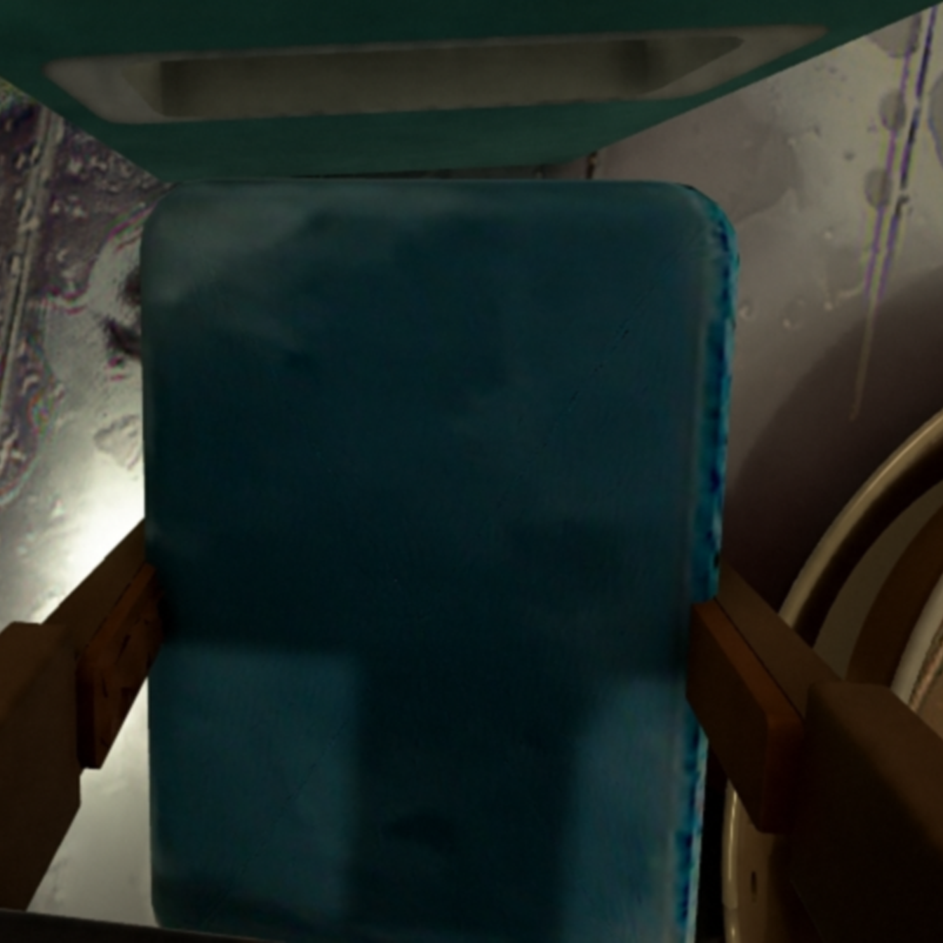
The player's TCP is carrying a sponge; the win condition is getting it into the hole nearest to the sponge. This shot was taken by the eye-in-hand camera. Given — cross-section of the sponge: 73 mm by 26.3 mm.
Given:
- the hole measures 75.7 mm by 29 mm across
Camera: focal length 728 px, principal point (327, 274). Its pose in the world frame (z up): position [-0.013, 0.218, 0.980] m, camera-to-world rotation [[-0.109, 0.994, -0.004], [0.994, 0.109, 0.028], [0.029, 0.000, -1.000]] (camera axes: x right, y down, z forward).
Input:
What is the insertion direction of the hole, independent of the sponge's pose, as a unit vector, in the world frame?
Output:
[-0.99, -0.16, 0.00]
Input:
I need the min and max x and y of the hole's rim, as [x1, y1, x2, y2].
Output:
[109, 33, 764, 118]
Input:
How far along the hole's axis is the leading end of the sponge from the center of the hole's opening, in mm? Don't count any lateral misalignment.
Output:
13.4 mm
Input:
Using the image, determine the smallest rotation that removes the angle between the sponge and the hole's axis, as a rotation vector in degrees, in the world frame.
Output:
[1, -6, 3]
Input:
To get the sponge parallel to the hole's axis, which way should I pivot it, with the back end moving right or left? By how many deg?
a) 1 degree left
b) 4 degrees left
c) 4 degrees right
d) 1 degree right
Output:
c
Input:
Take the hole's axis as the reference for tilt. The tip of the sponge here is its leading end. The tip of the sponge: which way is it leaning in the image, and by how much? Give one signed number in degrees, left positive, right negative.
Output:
-4°
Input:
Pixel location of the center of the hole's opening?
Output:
(421, 81)
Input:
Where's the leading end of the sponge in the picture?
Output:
(425, 180)
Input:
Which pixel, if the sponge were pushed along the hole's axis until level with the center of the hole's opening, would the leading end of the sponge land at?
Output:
(420, 81)
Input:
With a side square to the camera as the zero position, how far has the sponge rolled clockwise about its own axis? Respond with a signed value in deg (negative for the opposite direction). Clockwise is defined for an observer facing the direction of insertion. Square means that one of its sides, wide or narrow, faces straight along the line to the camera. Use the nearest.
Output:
2
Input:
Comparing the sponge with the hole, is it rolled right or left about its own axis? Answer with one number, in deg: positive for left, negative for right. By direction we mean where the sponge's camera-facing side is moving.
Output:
8
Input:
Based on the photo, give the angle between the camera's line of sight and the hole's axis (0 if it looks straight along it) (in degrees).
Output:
76 degrees
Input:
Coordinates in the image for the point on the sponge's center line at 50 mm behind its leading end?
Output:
(417, 536)
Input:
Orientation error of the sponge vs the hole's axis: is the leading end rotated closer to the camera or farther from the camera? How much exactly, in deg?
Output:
closer, 5 degrees
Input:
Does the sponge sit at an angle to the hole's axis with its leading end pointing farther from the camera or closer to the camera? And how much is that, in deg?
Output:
closer, 5 degrees
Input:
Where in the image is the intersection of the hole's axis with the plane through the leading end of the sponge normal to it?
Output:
(426, 181)
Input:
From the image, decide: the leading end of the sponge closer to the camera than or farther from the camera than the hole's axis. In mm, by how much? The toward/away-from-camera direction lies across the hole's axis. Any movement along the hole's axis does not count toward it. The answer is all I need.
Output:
closer, 0.4 mm
